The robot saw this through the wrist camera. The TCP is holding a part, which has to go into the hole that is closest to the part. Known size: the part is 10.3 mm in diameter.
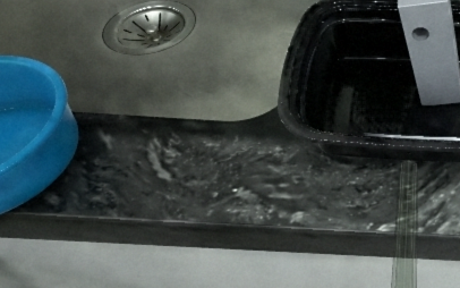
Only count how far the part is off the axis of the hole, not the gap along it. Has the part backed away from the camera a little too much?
No
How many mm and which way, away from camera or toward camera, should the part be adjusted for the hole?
2 mm away from the camera.
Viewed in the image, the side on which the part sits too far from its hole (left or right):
Left
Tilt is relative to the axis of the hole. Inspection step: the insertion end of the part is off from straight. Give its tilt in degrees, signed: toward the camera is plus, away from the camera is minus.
-19°
